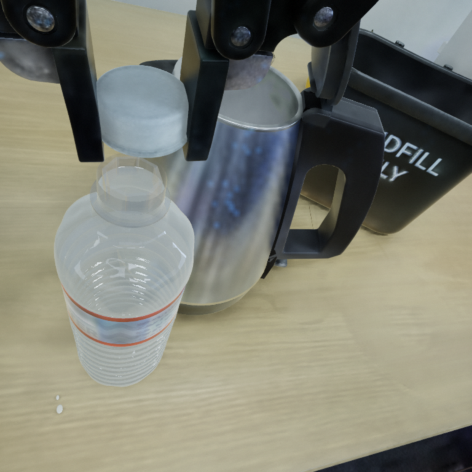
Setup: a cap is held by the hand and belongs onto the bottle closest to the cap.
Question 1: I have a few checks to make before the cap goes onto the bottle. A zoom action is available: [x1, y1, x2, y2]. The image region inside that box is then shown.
[10, 40, 240, 270]
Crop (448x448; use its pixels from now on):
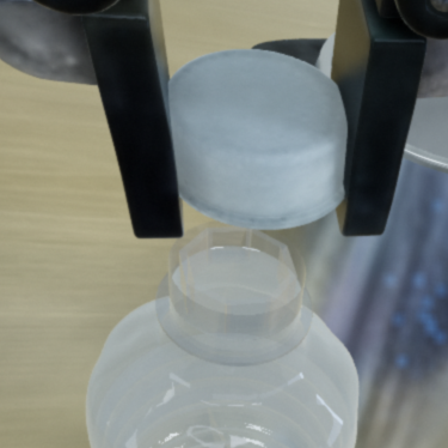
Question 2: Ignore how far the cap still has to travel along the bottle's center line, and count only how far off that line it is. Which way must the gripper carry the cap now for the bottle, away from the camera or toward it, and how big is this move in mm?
Away from the camera, 3.1 mm.
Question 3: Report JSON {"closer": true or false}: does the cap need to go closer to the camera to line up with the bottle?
{"closer": false}
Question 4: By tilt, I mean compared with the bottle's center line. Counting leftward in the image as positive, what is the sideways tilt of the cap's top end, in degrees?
4.6°
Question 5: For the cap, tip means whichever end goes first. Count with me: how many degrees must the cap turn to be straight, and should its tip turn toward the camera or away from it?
2.6 degrees, toward the camera.
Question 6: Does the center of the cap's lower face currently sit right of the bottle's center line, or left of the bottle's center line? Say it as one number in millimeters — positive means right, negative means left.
2.5
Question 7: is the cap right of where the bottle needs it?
yes
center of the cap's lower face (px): (261, 165)
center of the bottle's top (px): (239, 263)
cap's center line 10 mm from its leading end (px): (260, 111)
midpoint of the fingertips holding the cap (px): (261, 194)
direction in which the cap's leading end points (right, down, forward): [-0.20, 0.55, 0.81]
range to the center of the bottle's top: 13.5 cm
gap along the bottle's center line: 25.2 mm
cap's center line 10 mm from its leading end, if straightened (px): (265, 110)
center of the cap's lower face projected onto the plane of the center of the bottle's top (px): (252, 276)
